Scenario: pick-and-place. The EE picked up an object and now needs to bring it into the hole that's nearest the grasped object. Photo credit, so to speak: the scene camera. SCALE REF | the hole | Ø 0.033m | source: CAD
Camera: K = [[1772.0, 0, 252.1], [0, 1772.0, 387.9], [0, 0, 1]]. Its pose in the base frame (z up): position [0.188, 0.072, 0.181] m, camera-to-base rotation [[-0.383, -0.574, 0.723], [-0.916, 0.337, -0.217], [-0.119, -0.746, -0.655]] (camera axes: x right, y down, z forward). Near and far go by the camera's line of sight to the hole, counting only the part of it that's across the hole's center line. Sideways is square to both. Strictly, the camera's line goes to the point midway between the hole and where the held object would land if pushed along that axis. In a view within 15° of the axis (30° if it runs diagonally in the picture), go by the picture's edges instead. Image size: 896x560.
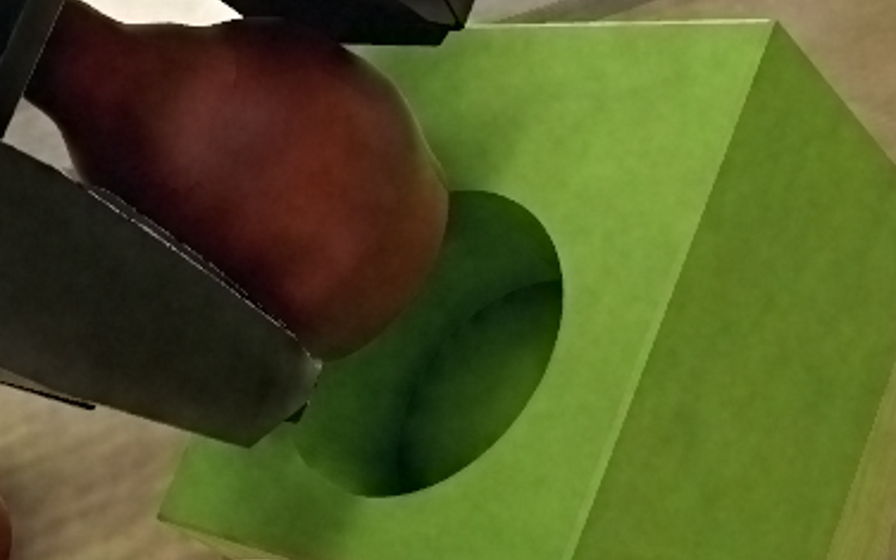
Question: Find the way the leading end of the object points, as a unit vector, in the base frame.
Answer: [-0.10, -0.64, -0.76]
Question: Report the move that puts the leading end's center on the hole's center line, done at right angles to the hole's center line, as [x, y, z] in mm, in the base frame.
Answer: [-13.3, 0.9, -0.6]
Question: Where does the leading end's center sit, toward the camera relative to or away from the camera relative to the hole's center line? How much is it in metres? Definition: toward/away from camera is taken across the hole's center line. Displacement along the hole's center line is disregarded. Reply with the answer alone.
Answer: Away, 0.0129 m
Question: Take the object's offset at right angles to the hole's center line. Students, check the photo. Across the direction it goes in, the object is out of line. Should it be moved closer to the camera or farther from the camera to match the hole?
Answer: Closer
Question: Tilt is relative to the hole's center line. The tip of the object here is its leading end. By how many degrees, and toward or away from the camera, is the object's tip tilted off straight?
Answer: 6 degrees, toward the camera.
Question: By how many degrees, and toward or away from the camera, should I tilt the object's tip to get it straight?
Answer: 6 degrees, away from the camera.
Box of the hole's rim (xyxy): [283, 190, 563, 497]
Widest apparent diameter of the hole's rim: 339 px
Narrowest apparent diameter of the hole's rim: 238 px
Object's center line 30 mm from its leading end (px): (133, 103)
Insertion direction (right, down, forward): [0.64, 0.40, 0.66]
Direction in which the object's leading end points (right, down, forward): [0.71, 0.42, 0.57]
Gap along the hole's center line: 0.0019 m
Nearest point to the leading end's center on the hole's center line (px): (404, 331)
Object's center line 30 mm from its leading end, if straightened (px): (156, 102)
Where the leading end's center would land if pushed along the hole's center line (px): (365, 260)
